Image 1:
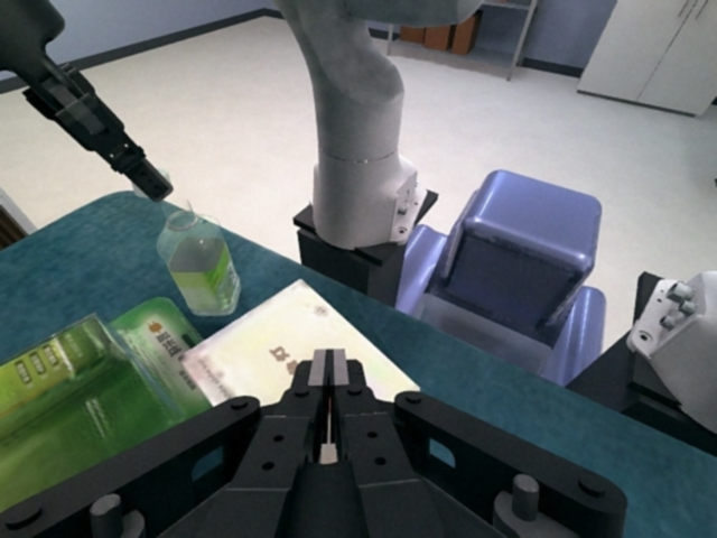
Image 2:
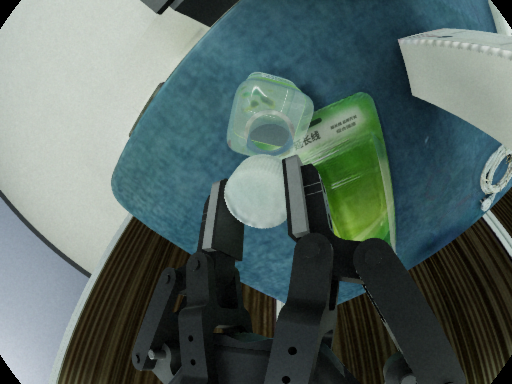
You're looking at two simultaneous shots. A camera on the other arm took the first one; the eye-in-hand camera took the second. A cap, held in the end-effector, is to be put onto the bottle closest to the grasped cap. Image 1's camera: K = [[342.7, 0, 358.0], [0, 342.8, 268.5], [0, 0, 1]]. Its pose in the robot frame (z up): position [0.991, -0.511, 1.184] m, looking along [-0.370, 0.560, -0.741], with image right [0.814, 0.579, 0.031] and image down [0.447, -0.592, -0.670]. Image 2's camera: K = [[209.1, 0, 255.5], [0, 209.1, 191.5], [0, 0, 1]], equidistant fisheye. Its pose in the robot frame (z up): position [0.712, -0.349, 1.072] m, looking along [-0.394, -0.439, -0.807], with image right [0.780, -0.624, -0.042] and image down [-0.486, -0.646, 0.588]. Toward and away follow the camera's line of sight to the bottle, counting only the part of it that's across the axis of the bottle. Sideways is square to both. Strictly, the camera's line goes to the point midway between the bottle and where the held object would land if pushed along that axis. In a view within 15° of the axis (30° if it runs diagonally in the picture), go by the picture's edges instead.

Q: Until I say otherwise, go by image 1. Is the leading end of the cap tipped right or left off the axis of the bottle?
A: Left
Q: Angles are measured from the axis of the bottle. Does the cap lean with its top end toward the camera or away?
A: away
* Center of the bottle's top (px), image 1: (182, 219)
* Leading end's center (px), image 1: (154, 191)
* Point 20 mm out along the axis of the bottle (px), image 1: (175, 204)
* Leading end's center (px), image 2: (264, 183)
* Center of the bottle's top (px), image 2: (269, 134)
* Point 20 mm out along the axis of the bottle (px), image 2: (270, 146)
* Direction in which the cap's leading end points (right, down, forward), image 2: [0.23, -0.50, 0.84]
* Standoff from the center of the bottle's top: 36.2 mm
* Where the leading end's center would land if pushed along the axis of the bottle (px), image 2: (265, 153)
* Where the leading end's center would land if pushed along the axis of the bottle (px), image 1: (168, 220)
